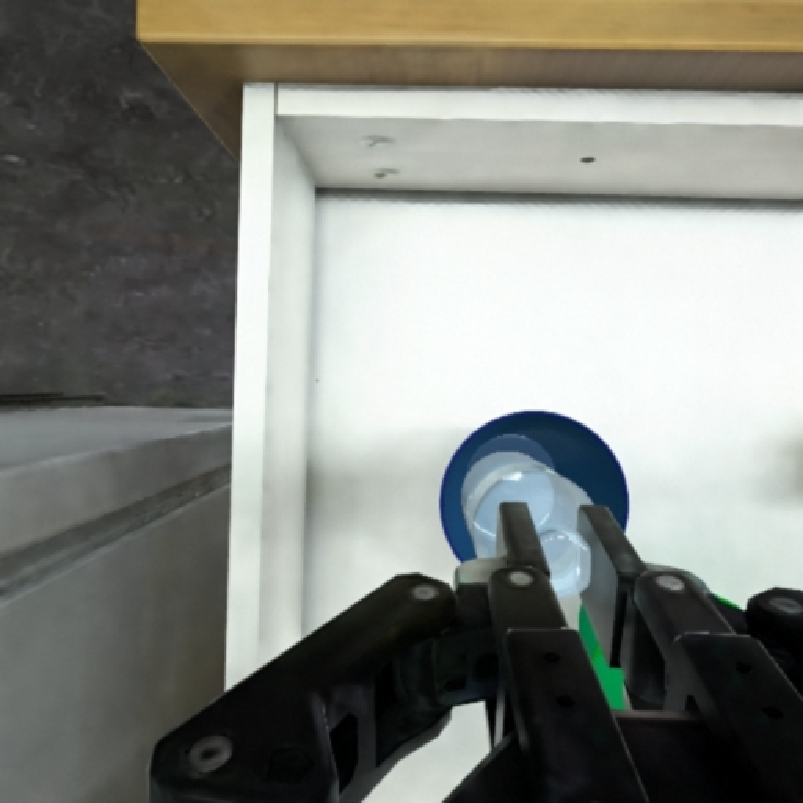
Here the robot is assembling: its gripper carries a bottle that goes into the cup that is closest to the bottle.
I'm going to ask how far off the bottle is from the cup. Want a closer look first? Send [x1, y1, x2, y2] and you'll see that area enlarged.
[350, 300, 730, 680]
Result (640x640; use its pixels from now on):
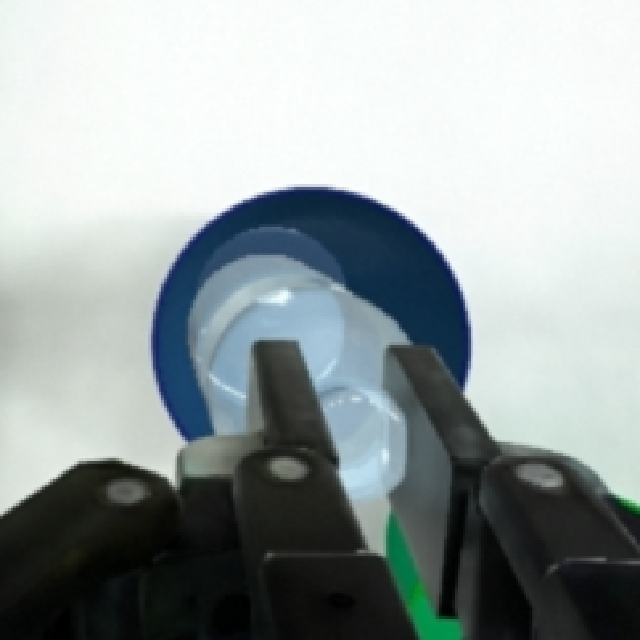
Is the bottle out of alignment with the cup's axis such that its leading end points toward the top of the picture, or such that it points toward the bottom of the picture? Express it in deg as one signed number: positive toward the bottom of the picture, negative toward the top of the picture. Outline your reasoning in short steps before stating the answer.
Leading end at (265, 331)
50 mm back along its center line: (292, 366)
If it were straight, that would be at (294, 371)
The difference has a component of 4.3 px toward the top of the picture
At about 5.04 px/mm, that's 4.3 / 5.04 = 0.9 mm
Its rear end leans asin(0.9 / 50) = 1° that way, so its leading end points toward the bottom of the picture
Answer: 1
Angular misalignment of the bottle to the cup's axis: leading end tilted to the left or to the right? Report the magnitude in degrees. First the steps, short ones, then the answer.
Leading end at (265, 331)
50 mm back along its center line: (292, 366)
If it were straight, that would be at (294, 371)
The difference has a component of 2.5 px to the left
At about 5.11 px/mm, that's 2.5 / 5.11 = 0.5 mm
Its rear end leans asin(0.5 / 50) = 1° that way, so its leading end points to the right
Answer: 1° right
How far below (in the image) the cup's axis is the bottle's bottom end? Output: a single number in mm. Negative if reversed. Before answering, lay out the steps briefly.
Leading end at (265, 331), cup at (310, 344)
Gap along the axis ≈ 3.1 mm
Pushed straight in, it lands at (264, 329)
Its miss has a component of 15.1 px toward the top of the picture
Scale that way ≈ 4.06 px/mm
Offset = 15.1 / 4.06 = 3.7 mm
Answer: -3.7
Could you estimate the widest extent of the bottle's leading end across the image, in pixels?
157
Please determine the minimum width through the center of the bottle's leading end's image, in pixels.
154
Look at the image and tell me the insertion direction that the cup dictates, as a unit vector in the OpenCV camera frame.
[0.04, -0.01, 1.00]
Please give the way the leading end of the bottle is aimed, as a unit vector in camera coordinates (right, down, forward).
[0.05, 0.00, 1.00]
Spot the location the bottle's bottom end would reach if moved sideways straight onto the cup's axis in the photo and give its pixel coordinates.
(312, 346)
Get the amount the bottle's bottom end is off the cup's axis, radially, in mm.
11.9
